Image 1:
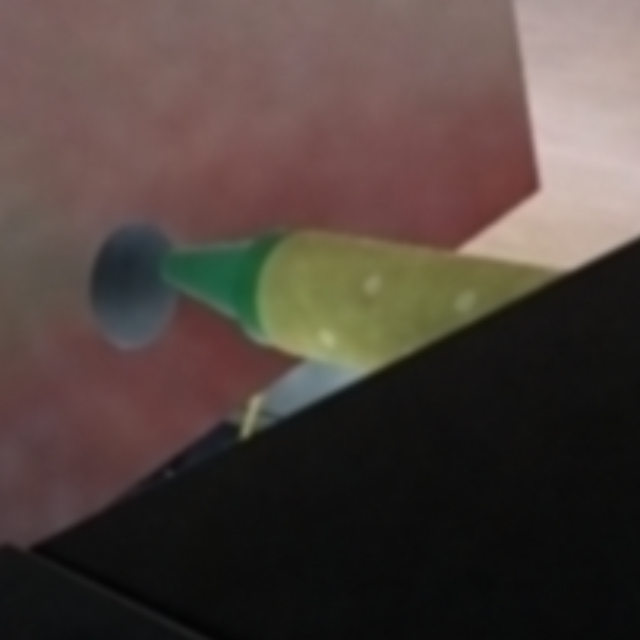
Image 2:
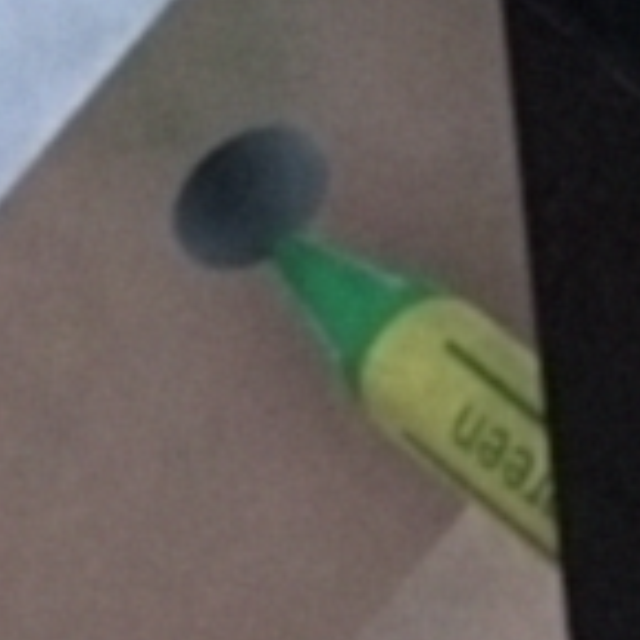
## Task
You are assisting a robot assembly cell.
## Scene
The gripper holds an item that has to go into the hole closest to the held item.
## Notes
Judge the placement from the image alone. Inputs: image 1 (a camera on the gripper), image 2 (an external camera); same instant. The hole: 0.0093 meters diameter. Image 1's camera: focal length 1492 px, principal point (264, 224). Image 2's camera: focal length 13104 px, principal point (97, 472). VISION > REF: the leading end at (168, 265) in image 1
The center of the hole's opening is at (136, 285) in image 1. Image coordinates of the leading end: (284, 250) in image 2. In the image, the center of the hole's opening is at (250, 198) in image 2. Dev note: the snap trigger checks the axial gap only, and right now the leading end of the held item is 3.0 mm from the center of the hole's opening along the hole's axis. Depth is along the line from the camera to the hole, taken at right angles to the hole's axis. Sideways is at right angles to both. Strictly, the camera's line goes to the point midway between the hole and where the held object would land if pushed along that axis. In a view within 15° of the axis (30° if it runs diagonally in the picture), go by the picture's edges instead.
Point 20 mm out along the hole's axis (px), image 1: (358, 308)
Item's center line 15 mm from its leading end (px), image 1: (313, 293)
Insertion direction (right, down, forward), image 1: [-0.77, -0.05, 0.64]
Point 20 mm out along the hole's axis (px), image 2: (417, 409)
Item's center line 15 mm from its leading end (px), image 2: (435, 374)
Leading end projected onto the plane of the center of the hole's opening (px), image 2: (259, 218)
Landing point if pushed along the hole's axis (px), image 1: (138, 262)
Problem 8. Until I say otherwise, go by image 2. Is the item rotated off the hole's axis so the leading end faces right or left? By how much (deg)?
8 deg left
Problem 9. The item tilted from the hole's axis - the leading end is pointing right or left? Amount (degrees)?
8 deg left
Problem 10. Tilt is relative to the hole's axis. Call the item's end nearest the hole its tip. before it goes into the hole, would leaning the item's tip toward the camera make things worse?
no
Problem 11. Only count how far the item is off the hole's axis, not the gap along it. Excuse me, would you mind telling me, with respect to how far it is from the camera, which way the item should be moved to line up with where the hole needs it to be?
Nearer the camera
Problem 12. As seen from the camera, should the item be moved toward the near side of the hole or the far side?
near
